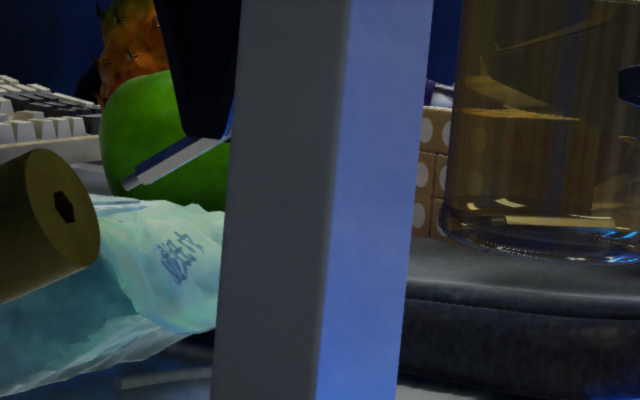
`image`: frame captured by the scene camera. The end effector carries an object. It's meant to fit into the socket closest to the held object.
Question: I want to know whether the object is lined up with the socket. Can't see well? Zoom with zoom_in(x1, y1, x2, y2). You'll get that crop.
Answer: zoom_in(40, 50, 290, 300)
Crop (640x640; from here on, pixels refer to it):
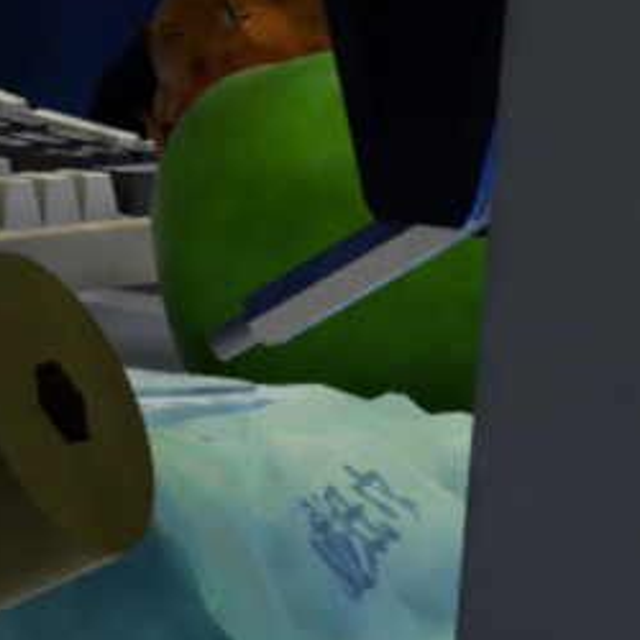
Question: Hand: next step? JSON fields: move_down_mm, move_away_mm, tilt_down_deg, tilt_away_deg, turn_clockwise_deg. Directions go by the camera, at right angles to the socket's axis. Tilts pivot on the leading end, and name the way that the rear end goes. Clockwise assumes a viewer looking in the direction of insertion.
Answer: {"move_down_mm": -1.3, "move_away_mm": -2.9, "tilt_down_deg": 5, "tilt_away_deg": 4, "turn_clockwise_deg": 0}
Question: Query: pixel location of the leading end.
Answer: (216,347)
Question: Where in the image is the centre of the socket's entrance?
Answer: (61,401)
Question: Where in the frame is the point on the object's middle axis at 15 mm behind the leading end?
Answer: (351,268)
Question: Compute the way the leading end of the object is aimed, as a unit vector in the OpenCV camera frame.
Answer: [-0.82, 0.45, 0.36]
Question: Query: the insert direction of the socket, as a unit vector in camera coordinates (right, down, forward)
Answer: [-0.88, 0.38, 0.29]
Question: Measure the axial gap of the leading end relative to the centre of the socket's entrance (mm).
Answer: 14
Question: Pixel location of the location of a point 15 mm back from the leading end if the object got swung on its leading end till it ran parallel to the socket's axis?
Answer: (362,281)
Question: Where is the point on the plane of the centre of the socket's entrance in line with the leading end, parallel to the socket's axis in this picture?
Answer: (81,408)
